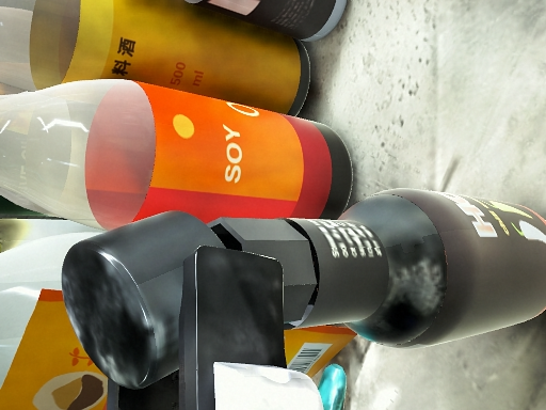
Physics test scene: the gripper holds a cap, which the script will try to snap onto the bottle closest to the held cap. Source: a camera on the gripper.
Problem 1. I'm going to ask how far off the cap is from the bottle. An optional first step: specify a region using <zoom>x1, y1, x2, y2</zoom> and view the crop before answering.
<zoom>70, 130, 350, 410</zoom>
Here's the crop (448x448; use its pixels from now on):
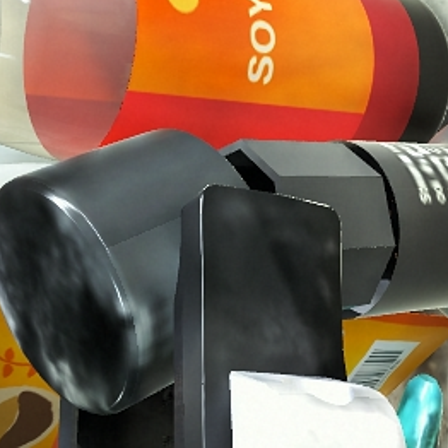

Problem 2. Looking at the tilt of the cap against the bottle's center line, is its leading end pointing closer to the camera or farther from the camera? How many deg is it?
Farther, 3.6°

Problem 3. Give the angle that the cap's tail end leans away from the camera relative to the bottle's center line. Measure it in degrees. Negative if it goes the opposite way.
-3.6

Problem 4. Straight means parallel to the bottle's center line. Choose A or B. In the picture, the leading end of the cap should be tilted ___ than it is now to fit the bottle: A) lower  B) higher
A

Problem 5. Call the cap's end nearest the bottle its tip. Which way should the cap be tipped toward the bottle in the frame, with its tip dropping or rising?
dropping

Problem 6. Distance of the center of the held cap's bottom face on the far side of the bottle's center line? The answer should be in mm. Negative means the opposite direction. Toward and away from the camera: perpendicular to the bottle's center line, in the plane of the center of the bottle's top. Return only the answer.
0.3

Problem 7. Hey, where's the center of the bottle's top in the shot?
[232, 233]

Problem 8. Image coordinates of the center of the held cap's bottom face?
[195, 236]

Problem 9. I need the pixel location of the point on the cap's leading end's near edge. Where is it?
[271, 230]

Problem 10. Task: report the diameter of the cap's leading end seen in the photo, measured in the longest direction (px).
229 px

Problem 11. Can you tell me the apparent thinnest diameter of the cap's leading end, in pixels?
132 px

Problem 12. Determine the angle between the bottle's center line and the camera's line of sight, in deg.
54.5°

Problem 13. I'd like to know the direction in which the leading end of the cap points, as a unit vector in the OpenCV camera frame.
[0.66, -0.26, 0.71]

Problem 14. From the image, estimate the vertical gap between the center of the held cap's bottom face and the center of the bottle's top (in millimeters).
6.4 mm

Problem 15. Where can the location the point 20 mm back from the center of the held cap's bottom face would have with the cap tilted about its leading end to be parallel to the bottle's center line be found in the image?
[68, 241]

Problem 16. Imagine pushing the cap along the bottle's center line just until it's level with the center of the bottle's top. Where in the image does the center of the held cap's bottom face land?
[231, 234]

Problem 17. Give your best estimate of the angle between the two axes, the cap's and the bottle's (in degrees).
18.6°
